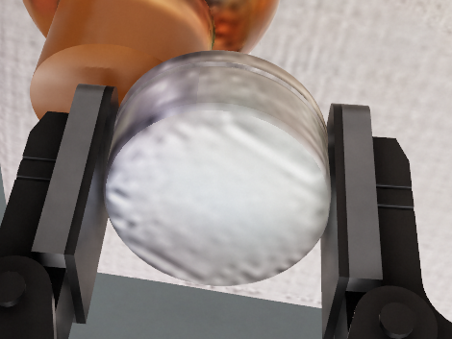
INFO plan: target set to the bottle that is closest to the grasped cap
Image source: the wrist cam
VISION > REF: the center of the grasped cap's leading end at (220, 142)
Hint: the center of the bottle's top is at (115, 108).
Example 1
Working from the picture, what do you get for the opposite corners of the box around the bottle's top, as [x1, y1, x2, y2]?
[29, 43, 202, 164]
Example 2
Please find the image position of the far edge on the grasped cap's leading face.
(199, 222)
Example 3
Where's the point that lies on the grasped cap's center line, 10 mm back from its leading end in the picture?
(216, 174)
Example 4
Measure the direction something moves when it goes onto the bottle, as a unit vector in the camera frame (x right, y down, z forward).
[0.11, -0.68, 0.73]
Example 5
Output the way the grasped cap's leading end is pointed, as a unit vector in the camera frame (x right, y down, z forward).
[0.06, -0.49, 0.87]
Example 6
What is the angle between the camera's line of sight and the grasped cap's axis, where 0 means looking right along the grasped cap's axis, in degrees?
35
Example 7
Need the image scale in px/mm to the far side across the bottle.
3.4
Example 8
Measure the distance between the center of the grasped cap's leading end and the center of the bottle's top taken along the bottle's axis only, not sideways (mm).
5
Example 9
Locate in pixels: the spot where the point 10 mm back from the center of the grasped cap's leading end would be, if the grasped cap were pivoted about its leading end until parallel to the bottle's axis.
(214, 183)
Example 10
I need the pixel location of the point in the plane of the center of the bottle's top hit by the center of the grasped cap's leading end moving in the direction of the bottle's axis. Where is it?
(223, 122)
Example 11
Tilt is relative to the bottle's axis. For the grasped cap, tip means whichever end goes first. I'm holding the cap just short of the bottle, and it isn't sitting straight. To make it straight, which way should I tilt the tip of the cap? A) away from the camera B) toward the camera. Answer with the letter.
B
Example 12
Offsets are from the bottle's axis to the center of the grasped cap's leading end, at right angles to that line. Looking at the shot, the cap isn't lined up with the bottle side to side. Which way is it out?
Right
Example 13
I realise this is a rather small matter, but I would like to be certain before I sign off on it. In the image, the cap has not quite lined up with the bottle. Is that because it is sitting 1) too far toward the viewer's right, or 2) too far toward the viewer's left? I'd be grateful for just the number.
1
